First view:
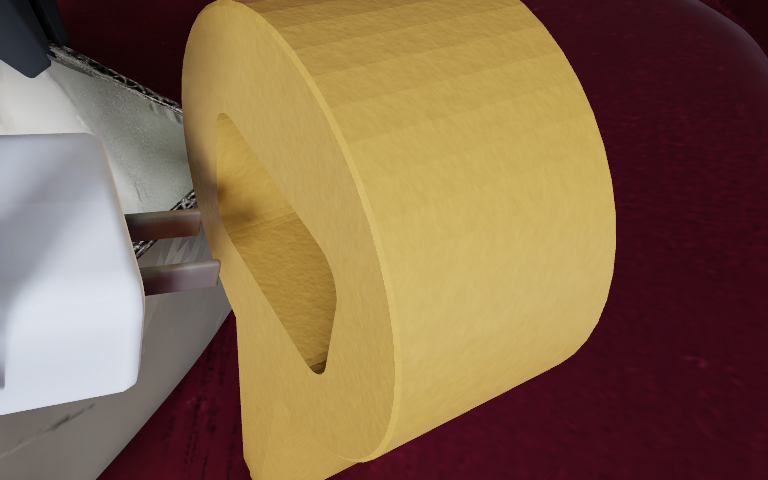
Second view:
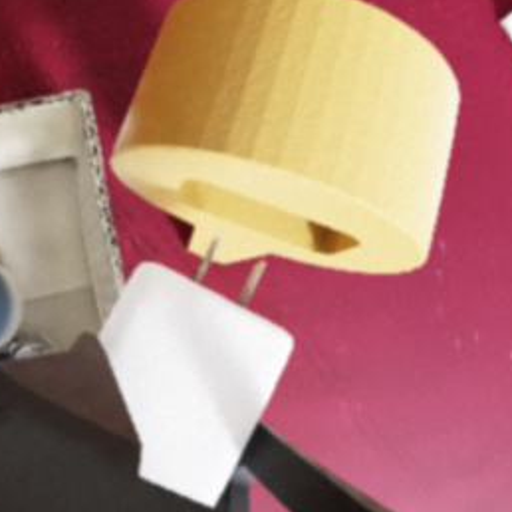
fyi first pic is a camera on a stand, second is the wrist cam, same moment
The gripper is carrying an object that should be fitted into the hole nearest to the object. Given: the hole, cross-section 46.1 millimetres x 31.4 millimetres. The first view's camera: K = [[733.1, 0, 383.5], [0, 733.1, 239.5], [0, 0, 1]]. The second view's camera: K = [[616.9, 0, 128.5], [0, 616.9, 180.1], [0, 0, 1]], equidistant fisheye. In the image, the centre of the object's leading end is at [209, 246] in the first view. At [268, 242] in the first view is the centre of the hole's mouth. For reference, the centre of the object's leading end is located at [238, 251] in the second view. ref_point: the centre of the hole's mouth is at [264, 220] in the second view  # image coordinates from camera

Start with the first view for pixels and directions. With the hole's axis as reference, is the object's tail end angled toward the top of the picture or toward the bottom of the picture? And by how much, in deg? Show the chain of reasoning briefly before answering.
Leading end at [209, 246]
30 mm back along its center line: [20, 266]
If it were straight, that would be at [28, 303]
The difference has a component of 37.8 px toward the top of the picture
At about 6.38 px/mm, that's 37.8 / 6.38 = 5.9 mm
Its tail end leans asin(5.9 / 30) = 11° that way, so its leading end points toward the bottom of the picture
Answer: 11 degrees up
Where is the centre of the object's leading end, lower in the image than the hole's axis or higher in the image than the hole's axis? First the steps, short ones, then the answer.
Leading end at [209, 246], hole at [268, 242]
Gap along the axis ≈ 9.6 mm
Pushed straight in, it lands at [259, 230]
Its miss has a component of 14.3 px toward the top of the picture
Scale that way ≈ 5.54 px/mm
Offset = 14.3 / 5.54 = 2.6 mm
Answer: Higher
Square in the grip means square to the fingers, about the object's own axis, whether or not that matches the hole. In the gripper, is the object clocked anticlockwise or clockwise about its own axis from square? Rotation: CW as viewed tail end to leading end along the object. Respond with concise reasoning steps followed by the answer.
Across its leading end, its midline runs from [199, 218] to [220, 275]
Square in the fingers, that would run from [200, 213] to [218, 280]
So it's rolled about 12° anticlockwise
Answer: Anticlockwise
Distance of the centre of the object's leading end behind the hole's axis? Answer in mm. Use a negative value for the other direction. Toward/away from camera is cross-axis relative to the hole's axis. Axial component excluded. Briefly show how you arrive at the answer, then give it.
The first view: leading end at [209, 246], hole at [268, 242]
The second view: leading end at [238, 251], hole at [264, 220]
Let g be the gap along the axis, d the offset away from the first view's camera, and s the offset downward in the first view
s ≈ -2.6 mm
In the first view it looks 10.0 mm out along the axis: 0.95 g + 0.32 d = 10.0
In the second view it looks -3.7 mm across the axis (right is positive): -0.76 d + 0.65 s = -3.7
Solving: g = 9.6 mm, d = 2.6 mm
Answer: 2.6
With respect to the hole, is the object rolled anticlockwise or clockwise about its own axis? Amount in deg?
0 degrees
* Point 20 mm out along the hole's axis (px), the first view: [159, 278]
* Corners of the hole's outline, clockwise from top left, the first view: [215, 97], [341, 277], [321, 389], [217, 218]
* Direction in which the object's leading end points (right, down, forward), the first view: [0.88, -0.10, 0.47]
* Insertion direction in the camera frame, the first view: [0.84, -0.30, 0.46]
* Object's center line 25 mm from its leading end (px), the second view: [194, 340]
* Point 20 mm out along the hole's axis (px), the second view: [239, 295]
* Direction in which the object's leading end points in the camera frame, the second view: [0.47, -0.82, 0.34]
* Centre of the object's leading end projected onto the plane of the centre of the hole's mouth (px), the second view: [250, 215]
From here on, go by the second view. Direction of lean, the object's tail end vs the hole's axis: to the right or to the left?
Left
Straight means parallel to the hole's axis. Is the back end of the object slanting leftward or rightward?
It slants leftward.
